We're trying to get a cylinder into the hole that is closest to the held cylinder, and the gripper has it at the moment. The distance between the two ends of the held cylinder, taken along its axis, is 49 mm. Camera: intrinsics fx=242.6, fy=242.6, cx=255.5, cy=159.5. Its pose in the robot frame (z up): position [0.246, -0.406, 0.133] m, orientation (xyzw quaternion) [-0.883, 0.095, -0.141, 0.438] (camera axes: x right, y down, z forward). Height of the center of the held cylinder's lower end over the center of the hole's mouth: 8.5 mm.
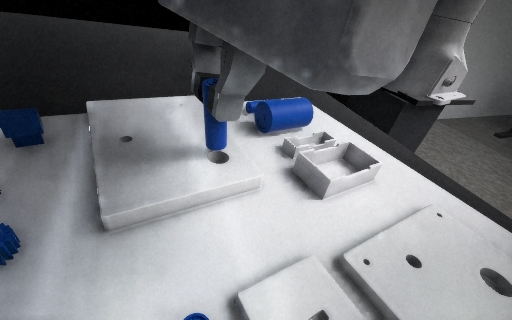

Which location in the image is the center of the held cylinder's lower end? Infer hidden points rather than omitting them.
(216, 144)
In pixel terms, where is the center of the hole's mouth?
(218, 157)
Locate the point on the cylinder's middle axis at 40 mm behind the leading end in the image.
(215, 95)
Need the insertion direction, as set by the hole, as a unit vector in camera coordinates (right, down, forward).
[-0.17, 0.80, 0.58]
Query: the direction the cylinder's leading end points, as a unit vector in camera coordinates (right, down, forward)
[-0.08, 0.78, 0.62]
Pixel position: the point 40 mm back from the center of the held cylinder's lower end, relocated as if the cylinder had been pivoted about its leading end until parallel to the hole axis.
(220, 95)
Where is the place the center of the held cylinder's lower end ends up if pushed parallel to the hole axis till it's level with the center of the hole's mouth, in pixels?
(215, 153)
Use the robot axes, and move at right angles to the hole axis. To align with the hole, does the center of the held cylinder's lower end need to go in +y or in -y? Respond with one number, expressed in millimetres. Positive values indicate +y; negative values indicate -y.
-4.4
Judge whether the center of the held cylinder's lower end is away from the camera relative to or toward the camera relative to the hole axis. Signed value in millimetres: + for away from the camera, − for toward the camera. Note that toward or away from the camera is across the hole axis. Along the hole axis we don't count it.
4.0
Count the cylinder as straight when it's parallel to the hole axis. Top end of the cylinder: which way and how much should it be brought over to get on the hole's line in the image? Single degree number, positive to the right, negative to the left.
5°
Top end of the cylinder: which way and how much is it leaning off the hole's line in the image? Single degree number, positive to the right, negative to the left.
-5°
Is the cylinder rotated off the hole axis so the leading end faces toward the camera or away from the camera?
Away
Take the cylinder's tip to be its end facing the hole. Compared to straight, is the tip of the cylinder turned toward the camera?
No
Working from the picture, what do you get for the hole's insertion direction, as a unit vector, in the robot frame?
[0.00, 0.00, -1.00]
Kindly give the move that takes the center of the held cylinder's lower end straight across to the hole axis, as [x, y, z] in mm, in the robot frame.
[1.3, -4.4, 0.0]
